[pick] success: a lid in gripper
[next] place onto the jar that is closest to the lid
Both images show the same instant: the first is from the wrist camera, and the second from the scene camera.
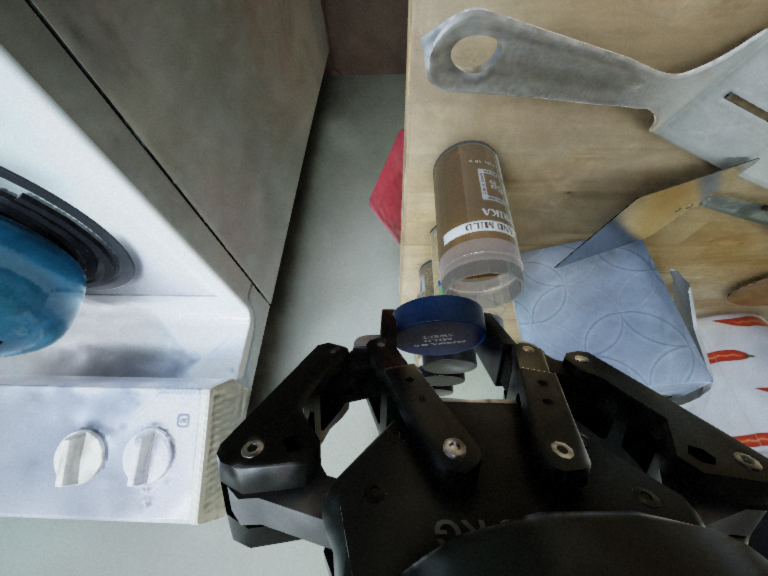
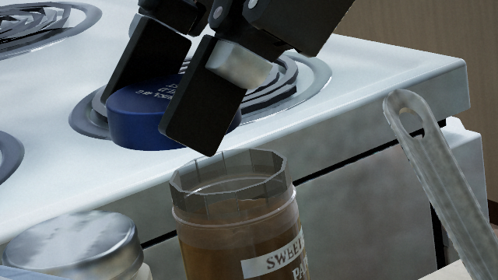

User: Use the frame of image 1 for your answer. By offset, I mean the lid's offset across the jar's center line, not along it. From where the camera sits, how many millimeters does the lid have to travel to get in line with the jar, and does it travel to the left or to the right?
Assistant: 25.6 mm, to the right

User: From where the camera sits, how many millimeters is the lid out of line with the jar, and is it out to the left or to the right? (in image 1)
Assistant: 25.6 mm, to the left

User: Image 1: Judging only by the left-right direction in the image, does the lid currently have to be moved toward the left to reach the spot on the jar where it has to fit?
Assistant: No

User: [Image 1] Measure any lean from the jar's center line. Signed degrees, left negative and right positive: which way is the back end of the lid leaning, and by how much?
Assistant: +2°

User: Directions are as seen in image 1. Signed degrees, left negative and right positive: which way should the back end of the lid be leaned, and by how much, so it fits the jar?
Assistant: -2°

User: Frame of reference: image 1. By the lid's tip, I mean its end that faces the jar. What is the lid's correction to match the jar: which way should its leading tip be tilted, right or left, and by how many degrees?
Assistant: Right, 2 degrees
